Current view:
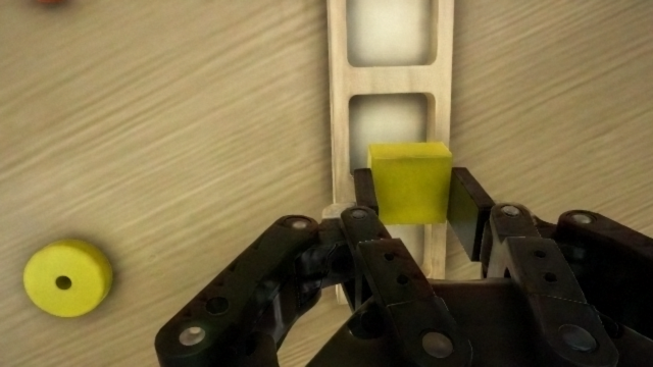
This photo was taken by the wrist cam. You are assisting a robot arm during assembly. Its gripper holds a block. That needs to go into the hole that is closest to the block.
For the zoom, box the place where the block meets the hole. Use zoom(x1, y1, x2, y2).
zoom(250, 40, 530, 320)
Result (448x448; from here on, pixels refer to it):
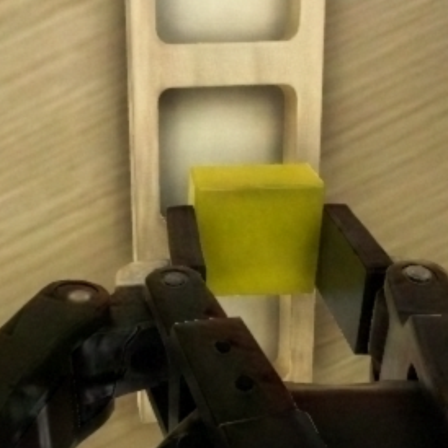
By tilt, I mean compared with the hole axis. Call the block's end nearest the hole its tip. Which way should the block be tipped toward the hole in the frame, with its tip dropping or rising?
dropping
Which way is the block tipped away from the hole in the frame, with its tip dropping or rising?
rising
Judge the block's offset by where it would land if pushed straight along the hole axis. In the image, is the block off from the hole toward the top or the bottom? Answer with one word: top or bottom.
bottom
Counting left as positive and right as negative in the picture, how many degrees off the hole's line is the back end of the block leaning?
4.0°
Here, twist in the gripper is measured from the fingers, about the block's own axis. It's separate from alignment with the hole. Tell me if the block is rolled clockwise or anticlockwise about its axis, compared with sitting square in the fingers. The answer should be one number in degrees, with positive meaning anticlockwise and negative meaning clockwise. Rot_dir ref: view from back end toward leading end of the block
-0.1
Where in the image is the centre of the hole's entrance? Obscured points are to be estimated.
(227, 156)
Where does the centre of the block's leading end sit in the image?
(246, 217)
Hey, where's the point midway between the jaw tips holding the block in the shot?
(252, 238)
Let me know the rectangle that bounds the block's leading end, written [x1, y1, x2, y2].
[187, 162, 309, 269]
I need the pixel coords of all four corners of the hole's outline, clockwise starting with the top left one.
(157, 87), (298, 83), (294, 220), (159, 226)
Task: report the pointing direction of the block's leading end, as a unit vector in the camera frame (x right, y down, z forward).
[0.00, -0.40, 0.91]
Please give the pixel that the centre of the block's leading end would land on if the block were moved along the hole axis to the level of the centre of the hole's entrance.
(236, 210)
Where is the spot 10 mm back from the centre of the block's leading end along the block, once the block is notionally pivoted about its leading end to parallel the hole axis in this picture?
(255, 225)
